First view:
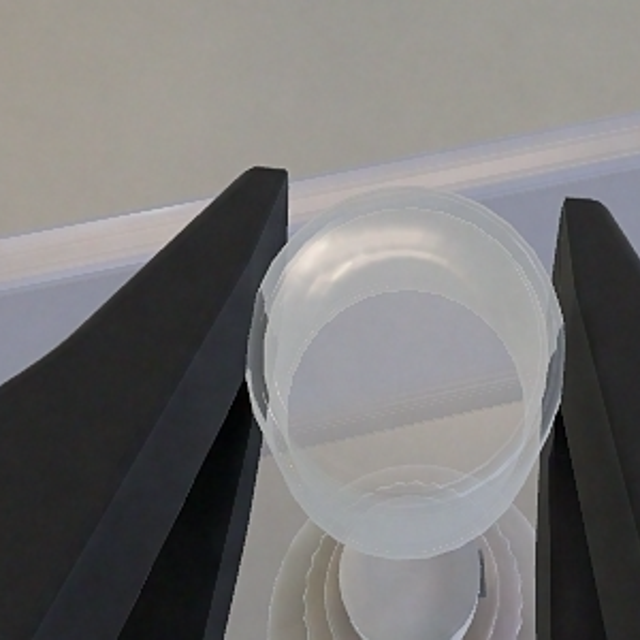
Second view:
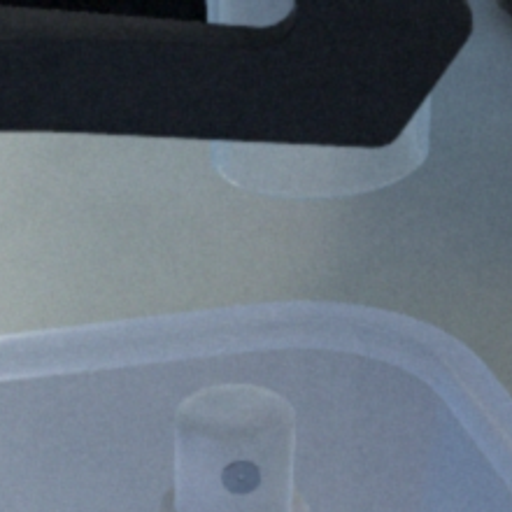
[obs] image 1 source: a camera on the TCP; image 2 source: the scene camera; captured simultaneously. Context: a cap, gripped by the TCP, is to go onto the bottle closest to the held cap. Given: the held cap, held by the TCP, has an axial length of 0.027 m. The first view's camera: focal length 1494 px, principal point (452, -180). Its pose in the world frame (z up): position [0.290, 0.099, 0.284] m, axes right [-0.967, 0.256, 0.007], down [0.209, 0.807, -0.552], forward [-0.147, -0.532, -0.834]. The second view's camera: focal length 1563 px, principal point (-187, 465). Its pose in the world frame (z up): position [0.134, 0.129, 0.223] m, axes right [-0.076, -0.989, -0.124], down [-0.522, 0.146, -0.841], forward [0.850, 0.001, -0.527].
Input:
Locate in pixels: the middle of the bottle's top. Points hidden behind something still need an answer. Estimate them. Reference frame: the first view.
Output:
(409, 571)
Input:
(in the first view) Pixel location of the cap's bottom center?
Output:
(406, 412)
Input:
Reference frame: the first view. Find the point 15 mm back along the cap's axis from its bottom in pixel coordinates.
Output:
(406, 375)
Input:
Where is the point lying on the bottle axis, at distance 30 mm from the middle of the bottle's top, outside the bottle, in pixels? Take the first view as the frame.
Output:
(403, 519)
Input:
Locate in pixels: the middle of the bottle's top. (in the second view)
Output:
(235, 409)
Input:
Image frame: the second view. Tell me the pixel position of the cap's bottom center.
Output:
(318, 157)
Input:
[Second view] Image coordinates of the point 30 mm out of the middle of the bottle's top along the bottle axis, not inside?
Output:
(240, 166)
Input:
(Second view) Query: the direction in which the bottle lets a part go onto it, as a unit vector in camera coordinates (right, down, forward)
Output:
[0.12, 0.84, 0.53]
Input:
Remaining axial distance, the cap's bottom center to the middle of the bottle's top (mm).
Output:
30.6 mm
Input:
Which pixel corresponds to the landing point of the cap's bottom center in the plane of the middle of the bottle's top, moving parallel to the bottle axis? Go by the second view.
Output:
(305, 408)
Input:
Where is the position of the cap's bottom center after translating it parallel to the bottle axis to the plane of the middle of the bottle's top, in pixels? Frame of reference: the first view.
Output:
(411, 481)
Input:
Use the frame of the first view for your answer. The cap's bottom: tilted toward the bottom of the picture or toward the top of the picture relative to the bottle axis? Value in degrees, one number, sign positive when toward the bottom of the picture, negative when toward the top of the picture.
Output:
-2.3
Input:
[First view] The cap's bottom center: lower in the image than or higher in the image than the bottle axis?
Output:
higher
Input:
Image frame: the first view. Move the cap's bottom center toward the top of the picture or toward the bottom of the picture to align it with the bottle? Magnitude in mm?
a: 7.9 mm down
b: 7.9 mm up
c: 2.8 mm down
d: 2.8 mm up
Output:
a
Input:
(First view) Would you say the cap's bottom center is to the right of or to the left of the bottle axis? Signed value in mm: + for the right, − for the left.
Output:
0.1
